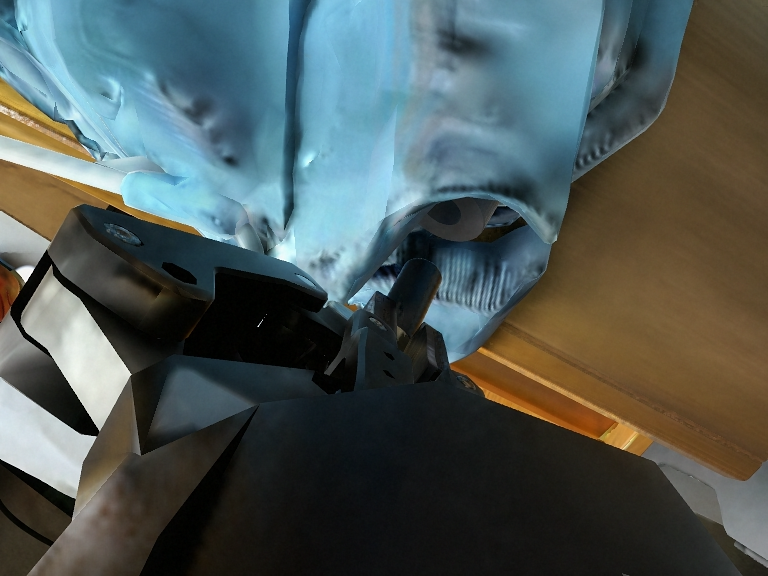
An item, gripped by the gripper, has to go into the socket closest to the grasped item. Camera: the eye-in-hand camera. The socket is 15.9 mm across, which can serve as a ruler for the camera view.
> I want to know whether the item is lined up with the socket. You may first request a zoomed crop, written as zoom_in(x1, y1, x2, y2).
zoom_in(330, 120, 540, 330)
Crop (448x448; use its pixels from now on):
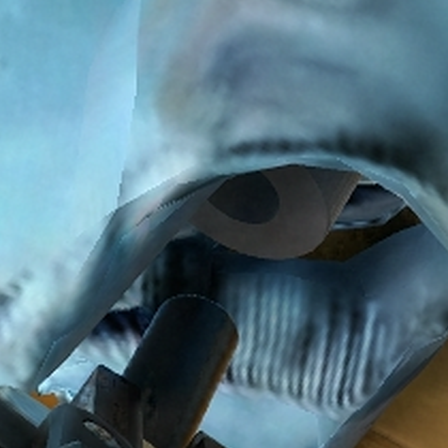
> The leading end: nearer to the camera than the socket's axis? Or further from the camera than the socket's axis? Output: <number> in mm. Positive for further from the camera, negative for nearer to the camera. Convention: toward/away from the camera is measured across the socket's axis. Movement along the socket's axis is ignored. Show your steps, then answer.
Leading end at (198, 326), socket at (237, 190)
Gap along the axis ≈ 28.4 mm
Pushed straight in, it lands at (276, 203)
Its miss has a component of 9.6 px nearer to the camera
Scale that way ≈ 3.54 px/mm
Offset = 9.6 / 3.54 = 2.7 mm
Final answer: -2.7
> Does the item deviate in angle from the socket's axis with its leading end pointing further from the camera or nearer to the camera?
Further
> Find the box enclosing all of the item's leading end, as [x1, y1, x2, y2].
[157, 291, 240, 359]
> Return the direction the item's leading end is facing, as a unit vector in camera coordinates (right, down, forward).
[0.37, -0.64, 0.67]
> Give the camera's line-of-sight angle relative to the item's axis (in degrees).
45
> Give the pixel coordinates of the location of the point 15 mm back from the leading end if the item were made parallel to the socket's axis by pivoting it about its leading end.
(154, 397)
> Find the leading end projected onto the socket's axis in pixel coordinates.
(158, 310)
